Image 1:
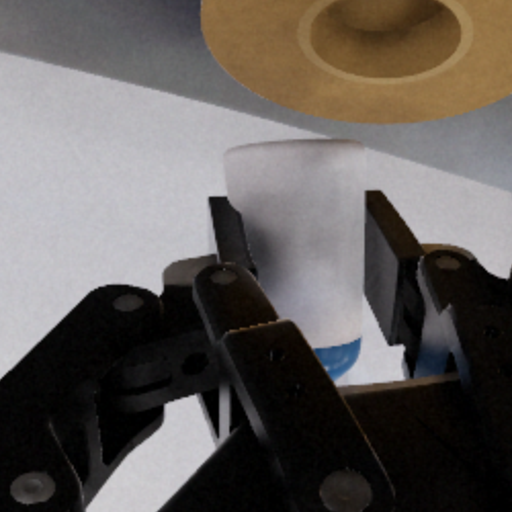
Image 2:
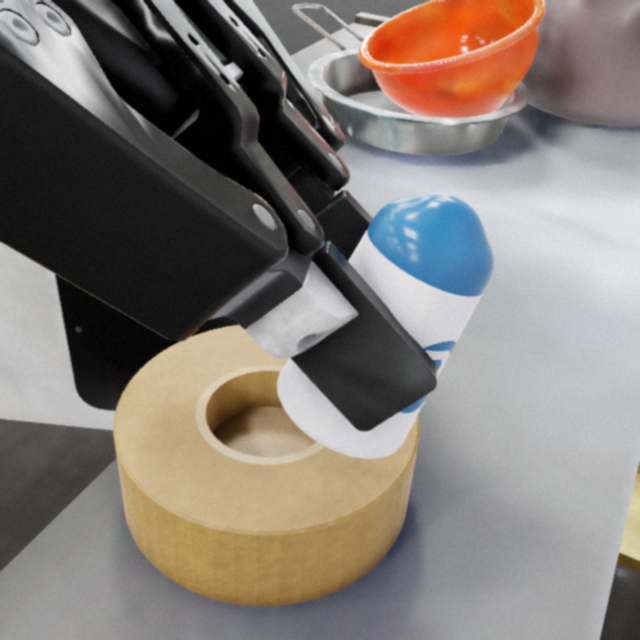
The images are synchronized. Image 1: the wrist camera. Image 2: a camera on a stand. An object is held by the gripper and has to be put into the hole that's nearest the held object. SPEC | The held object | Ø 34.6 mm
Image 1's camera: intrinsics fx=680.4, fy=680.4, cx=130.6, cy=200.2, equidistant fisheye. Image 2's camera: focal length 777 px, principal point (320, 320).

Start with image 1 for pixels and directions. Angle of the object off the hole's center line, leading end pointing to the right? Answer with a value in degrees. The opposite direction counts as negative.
-5
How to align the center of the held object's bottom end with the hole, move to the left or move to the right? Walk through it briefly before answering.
Leading end at (293, 145), hole at (385, 37)
Gap along the axis ≈ 19.7 mm
Pushed straight in, it lands at (295, 75)
Its miss has a component of 90.3 px to the left
Scale that way ≈ 4.12 px/mm
Offset = 90.3 / 4.12 = 21.9 mm
Answer: Right
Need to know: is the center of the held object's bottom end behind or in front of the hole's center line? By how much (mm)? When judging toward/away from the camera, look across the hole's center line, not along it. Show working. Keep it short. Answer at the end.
Image 1: leading end at (293, 145), hole at (385, 37)
Image 2: leading end at (338, 412), hole at (268, 411)
Let g be the gap along the axis, d the offset away from image 1's camera, and s the offset to the right in image 1
s ≈ -21.9 mm
In image 1 it looks 24.6 mm out along the axis: 0.82 g + 0.57 d + 0.05 s = 24.6
In image 2 it looks 17.2 mm across the axis (right is positive): 1.0 d - 0.03 s = 17.2
Solving: g = 19.8 mm, d = 16.5 mm
Answer: Behind, 16.5 mm
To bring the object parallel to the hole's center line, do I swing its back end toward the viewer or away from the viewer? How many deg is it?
Toward, 22°
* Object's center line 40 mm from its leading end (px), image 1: (301, 311)
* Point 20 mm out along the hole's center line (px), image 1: (389, 114)
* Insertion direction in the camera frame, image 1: [0.14, -0.93, 0.35]
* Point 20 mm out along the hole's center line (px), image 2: (269, 356)
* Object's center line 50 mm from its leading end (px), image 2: (435, 242)
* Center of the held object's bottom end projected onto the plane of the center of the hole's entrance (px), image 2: (333, 467)
